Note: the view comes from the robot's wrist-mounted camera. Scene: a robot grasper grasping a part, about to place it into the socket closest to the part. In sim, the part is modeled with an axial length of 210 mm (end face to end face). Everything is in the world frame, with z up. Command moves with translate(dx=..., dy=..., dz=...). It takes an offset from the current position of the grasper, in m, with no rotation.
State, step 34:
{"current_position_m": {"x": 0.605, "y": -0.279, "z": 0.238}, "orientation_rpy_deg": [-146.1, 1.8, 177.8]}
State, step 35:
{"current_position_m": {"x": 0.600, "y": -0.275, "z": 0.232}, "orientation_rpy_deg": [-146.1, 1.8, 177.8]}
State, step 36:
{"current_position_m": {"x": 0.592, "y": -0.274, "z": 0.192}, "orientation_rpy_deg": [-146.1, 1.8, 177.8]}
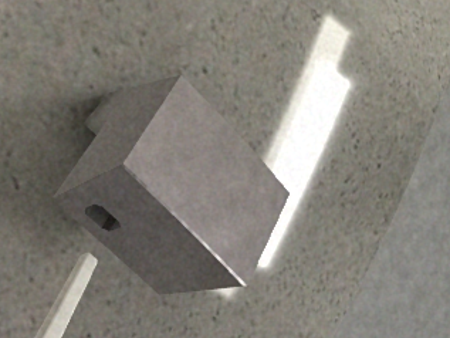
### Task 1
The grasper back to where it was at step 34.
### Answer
translate(dx=0.013, dy=-0.005, dz=0.046)
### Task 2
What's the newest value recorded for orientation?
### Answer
[-146.1, 1.8, 177.8]
